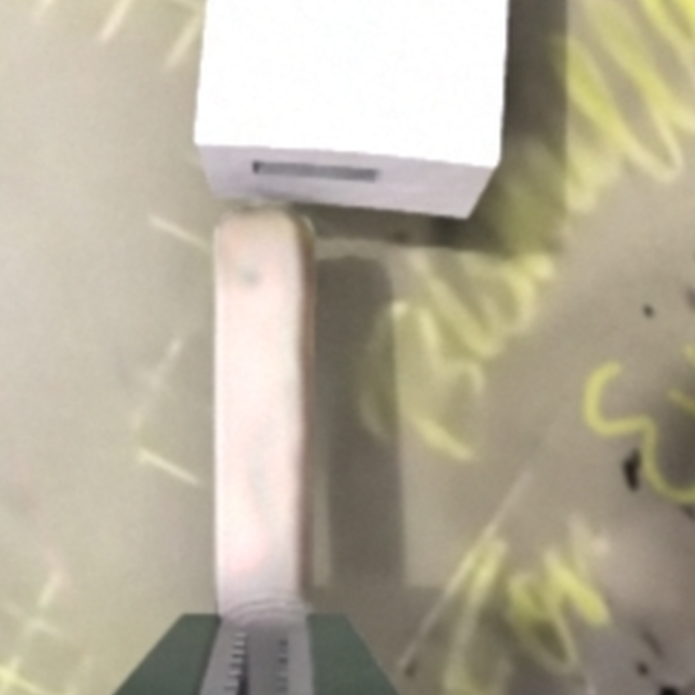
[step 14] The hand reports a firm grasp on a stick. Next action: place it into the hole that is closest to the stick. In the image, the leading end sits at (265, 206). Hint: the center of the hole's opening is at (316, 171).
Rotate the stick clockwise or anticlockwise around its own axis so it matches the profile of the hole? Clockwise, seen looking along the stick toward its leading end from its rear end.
anticlockwise
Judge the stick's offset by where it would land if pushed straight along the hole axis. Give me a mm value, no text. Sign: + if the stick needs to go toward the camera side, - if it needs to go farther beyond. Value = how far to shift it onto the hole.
7.9
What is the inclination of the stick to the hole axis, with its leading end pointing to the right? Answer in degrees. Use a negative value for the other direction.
-4
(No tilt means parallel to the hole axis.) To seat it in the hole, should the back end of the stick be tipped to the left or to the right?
left
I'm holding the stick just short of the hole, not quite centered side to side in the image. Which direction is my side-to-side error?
Leftward.
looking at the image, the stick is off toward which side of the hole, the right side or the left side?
the left side
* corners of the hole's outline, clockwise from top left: (250, 160), (383, 170), (380, 183), (252, 174)
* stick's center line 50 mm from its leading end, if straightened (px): (234, 631)
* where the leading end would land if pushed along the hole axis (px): (266, 188)
